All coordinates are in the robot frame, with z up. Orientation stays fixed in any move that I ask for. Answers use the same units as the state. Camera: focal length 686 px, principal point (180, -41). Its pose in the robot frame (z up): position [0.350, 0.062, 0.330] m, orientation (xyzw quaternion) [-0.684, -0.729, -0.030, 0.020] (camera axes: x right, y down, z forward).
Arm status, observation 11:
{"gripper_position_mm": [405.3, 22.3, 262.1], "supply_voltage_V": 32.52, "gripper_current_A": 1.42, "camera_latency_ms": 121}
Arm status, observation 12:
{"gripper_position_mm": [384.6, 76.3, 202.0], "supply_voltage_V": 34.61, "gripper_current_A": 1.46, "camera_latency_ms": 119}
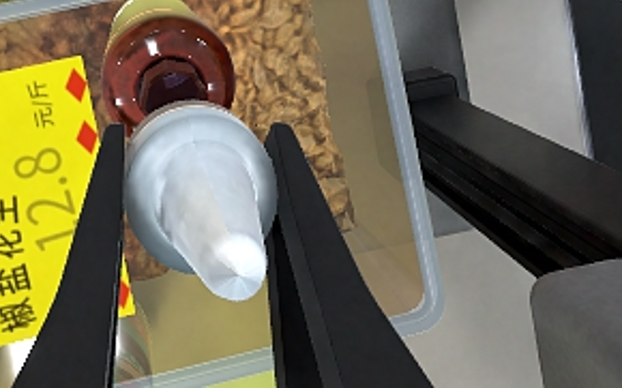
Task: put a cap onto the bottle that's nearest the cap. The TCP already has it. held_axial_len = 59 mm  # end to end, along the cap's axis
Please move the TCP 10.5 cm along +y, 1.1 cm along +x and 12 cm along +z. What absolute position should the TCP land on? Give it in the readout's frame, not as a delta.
[395.6, 181.3, 322.0]
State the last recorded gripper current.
1.46 A
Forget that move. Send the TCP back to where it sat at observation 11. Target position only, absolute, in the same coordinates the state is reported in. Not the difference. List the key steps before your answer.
Now at [384.6, 76.3, 202.0]
Move by [20.7, -54.0, 60.1]
x: 384.6 + 20.7 = 405.3
y: 76.3 - 54.0 = 22.3
z: 202.0 + 60.1 = 262.1
Final answer: [405.3, 22.3, 262.1]
